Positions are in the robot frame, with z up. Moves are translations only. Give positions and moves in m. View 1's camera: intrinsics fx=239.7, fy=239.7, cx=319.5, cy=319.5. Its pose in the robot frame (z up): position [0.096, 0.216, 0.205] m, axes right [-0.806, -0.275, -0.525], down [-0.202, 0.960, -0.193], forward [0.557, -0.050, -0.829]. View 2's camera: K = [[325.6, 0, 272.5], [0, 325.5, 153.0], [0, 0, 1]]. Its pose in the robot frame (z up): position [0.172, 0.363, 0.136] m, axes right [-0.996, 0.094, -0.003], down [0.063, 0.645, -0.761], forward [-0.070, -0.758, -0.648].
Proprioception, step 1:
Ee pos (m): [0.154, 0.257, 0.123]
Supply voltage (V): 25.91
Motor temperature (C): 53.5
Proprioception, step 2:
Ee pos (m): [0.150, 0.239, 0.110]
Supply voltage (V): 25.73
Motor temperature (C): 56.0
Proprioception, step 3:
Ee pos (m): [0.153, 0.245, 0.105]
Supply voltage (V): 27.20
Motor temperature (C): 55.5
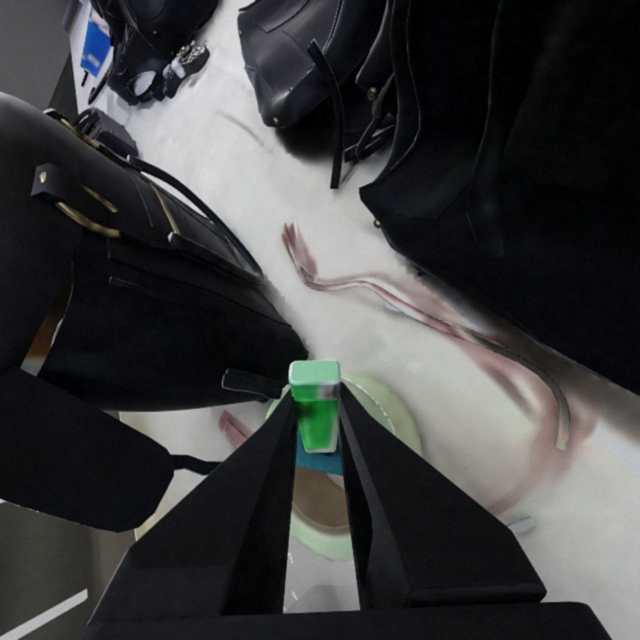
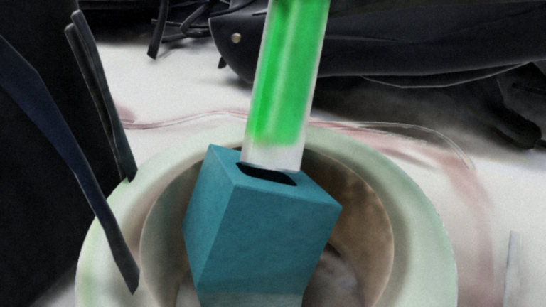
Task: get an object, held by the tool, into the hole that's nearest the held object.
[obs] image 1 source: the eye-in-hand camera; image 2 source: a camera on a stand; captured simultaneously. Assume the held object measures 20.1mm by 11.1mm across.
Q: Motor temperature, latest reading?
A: 55.5 C
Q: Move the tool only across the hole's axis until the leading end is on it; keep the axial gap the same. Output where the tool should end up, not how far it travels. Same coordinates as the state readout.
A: [0.153, 0.245, 0.105]
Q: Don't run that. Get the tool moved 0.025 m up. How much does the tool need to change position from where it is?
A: [0.000, 0.000, 0.025]
